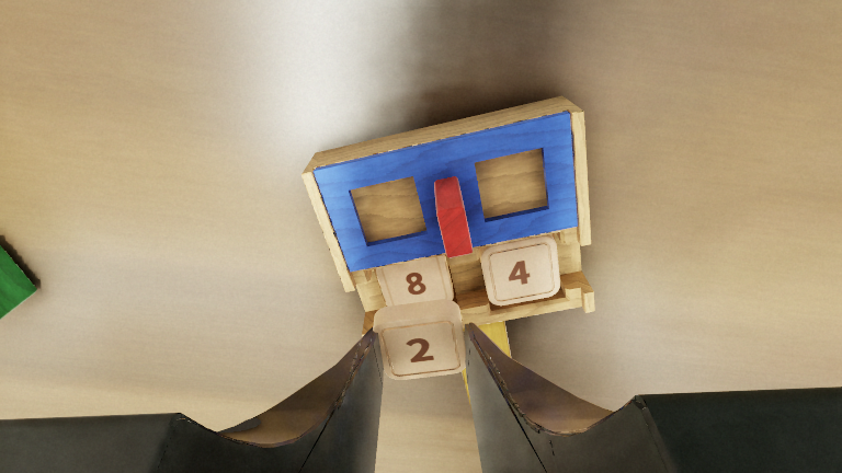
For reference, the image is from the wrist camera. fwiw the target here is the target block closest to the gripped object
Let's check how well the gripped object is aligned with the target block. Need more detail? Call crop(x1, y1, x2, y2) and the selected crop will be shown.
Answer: crop(340, 190, 540, 390)
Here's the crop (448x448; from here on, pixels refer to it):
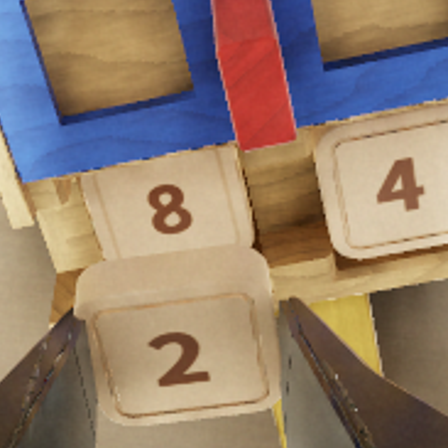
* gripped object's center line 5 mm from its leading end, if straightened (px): (181, 342)
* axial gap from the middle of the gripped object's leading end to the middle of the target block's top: 31.7 mm
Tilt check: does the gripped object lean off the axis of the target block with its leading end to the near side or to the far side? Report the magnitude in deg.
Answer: near side, 5 deg
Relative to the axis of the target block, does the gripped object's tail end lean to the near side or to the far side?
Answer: far side
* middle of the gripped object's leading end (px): (181, 319)
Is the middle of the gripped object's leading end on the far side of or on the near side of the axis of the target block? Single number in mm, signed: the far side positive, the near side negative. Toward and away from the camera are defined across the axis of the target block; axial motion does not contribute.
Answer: -1.9
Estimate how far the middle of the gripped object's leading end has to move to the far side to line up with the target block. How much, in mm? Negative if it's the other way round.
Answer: 1.9
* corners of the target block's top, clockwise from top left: (69, 158), (228, 125), (260, 256), (111, 284)
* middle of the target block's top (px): (167, 208)
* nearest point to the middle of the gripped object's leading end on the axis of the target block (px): (166, 329)
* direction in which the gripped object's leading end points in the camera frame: [-0.02, -0.56, 0.83]
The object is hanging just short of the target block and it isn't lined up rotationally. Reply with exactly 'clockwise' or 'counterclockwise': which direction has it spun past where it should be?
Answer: clockwise
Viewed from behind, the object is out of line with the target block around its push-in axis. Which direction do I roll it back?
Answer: Counterclockwise
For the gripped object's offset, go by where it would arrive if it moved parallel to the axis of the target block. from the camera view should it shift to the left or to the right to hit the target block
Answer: to the left
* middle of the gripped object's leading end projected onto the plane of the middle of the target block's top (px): (180, 200)
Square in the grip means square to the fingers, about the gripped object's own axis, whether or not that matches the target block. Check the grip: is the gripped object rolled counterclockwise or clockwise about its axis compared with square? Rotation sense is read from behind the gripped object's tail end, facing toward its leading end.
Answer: counterclockwise
